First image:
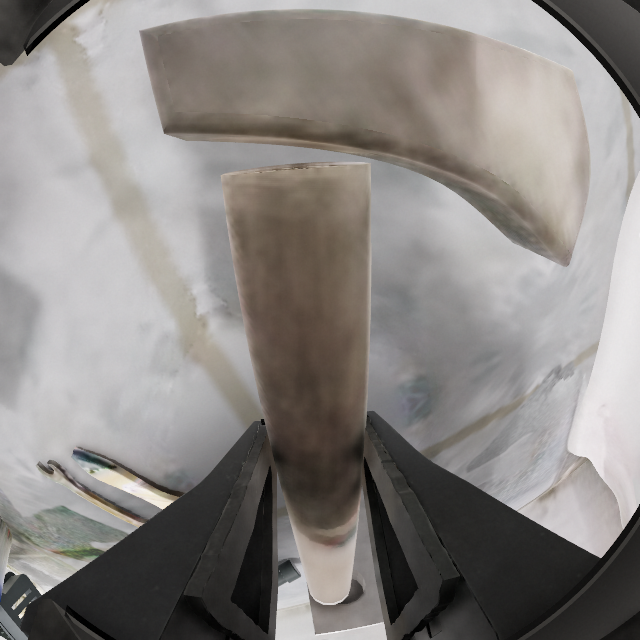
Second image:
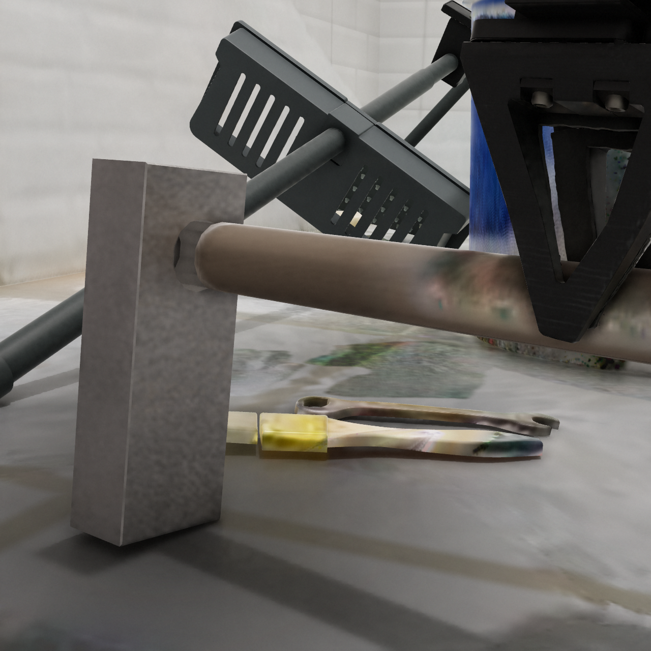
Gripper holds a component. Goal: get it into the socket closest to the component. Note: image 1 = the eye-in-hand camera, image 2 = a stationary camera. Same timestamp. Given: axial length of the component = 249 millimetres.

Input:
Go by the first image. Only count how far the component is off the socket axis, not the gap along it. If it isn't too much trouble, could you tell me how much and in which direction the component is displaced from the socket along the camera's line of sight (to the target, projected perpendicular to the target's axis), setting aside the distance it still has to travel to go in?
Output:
0.7 mm toward the camera
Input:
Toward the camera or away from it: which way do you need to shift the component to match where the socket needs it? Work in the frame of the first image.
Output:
Away
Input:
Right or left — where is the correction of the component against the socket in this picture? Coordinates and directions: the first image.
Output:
Right
